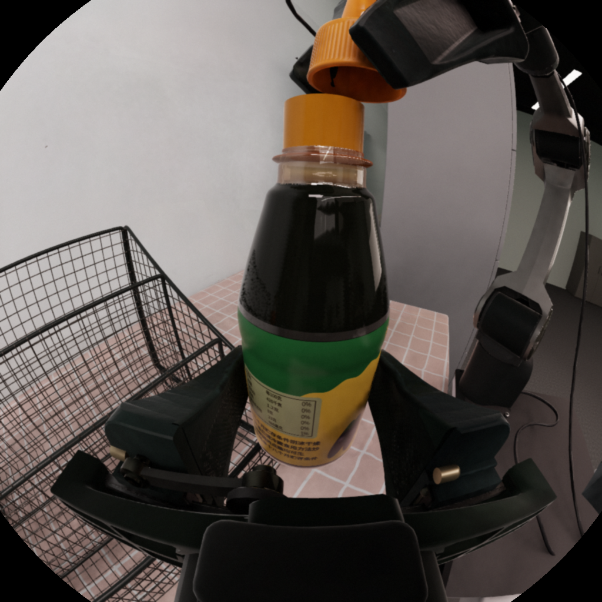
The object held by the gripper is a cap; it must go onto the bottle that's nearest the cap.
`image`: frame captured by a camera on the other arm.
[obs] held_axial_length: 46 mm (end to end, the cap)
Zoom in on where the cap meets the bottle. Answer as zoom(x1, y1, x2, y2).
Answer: zoom(190, 0, 460, 270)
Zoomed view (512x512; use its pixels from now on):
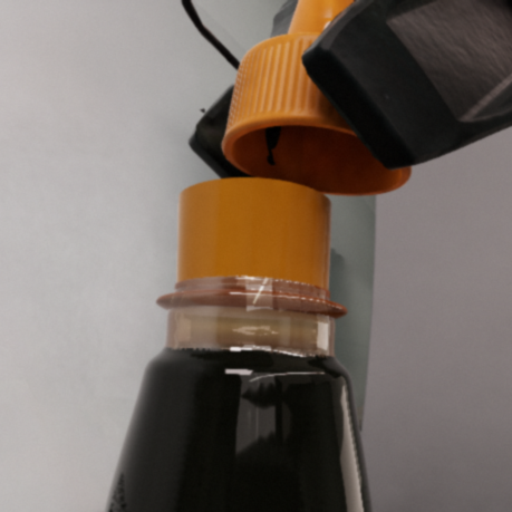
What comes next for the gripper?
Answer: Swing the cap's upper end 5 degrees left and 2 degrees towards the camera, pivoting on its leading end. Shift the cap 10.0 mm left. Then push it straight on.
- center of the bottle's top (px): (255, 201)
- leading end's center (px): (316, 163)
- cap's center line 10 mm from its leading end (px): (321, 117)
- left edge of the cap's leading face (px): (221, 153)
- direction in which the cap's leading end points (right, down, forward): [-0.12, 0.90, 0.43]
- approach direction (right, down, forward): [-0.03, 0.89, 0.46]
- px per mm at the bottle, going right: 6.0
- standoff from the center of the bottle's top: 8.2 mm
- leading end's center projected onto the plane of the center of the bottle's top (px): (315, 205)
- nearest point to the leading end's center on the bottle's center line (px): (256, 159)
